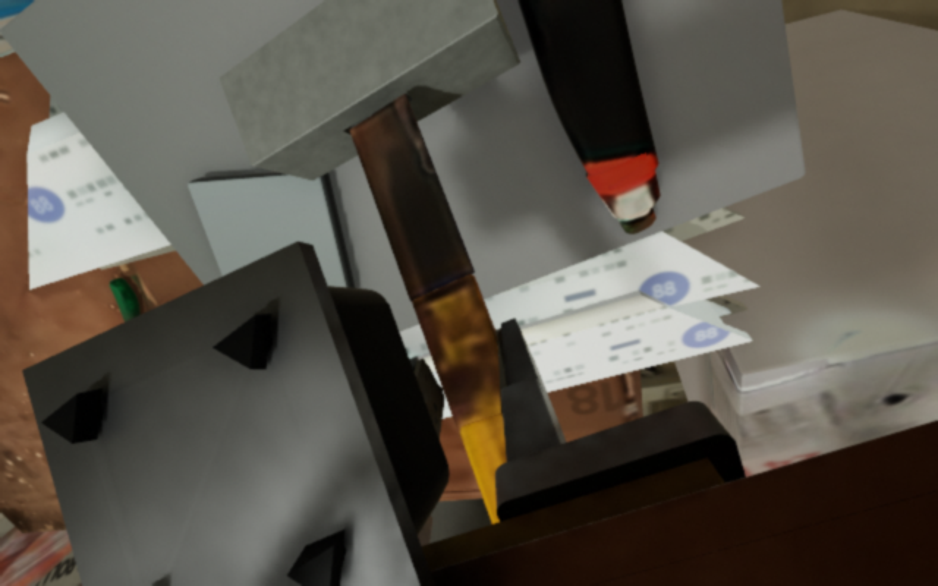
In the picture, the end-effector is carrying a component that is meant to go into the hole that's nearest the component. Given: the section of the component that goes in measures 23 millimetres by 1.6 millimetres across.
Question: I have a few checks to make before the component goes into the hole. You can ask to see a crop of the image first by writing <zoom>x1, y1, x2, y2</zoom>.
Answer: <zoom>220, 40, 560, 380</zoom>
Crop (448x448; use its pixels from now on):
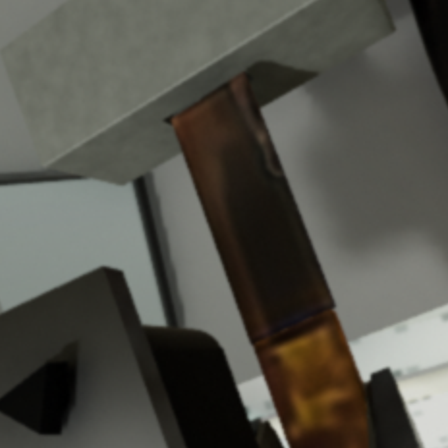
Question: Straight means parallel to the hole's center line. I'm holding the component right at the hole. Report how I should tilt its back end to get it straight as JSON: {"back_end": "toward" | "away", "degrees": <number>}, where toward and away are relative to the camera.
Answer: {"back_end": "away", "degrees": 7.3}
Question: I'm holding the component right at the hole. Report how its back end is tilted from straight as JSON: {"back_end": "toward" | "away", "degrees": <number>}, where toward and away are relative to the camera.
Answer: {"back_end": "toward", "degrees": 7.3}
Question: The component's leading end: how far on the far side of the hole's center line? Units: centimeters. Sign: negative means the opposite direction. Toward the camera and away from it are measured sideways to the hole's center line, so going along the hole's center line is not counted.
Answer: -1.31
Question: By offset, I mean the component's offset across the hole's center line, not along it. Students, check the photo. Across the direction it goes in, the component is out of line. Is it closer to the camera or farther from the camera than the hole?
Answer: Closer
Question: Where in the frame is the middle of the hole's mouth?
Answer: (207, 100)
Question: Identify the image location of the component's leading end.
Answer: (207, 96)
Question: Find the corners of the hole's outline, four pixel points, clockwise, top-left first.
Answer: (161, 120), (244, 71), (254, 79), (174, 126)
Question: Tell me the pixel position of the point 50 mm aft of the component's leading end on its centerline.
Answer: (274, 277)
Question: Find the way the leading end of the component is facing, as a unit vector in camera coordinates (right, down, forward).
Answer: [-0.35, -0.92, 0.16]
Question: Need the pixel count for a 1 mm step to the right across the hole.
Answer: 3.7
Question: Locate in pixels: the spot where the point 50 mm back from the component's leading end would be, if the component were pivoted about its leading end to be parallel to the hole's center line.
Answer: (278, 282)
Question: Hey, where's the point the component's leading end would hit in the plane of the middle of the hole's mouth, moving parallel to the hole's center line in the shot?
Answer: (199, 75)
